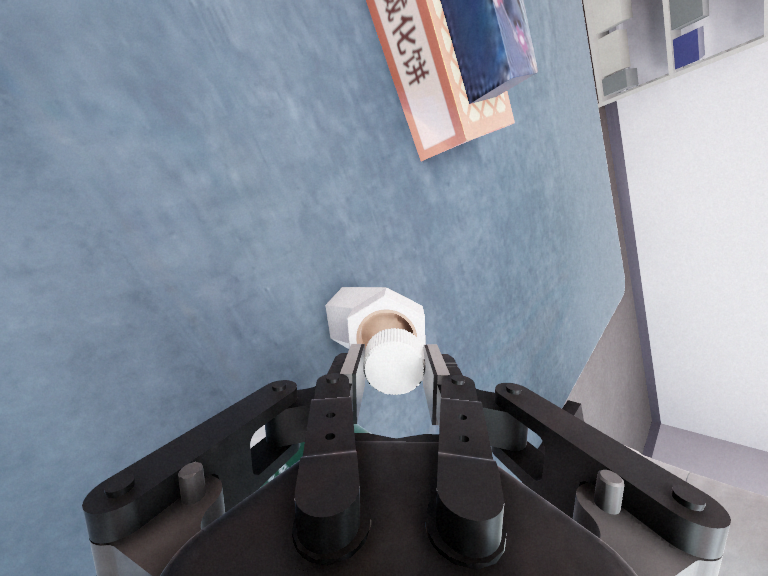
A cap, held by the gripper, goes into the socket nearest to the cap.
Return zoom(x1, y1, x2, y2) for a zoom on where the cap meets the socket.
zoom(340, 260, 470, 390)
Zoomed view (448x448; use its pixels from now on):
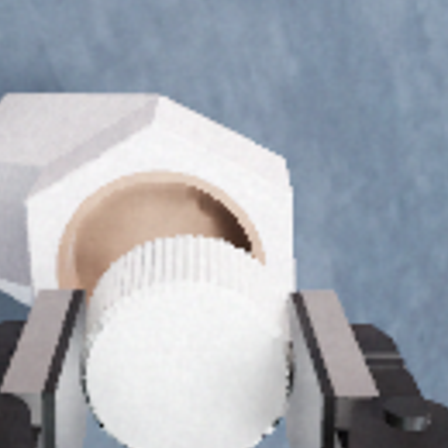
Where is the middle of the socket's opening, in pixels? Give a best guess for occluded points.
[160, 271]
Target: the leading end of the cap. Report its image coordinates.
[187, 326]
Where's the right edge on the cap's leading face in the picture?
[289, 336]
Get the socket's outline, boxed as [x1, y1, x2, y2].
[67, 181, 255, 358]
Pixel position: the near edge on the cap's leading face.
[198, 235]
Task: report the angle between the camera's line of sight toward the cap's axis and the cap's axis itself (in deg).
32 deg
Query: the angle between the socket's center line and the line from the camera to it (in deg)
22 deg
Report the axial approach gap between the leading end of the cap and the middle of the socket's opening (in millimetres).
23.4 mm
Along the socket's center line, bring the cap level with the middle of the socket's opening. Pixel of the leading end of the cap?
[191, 269]
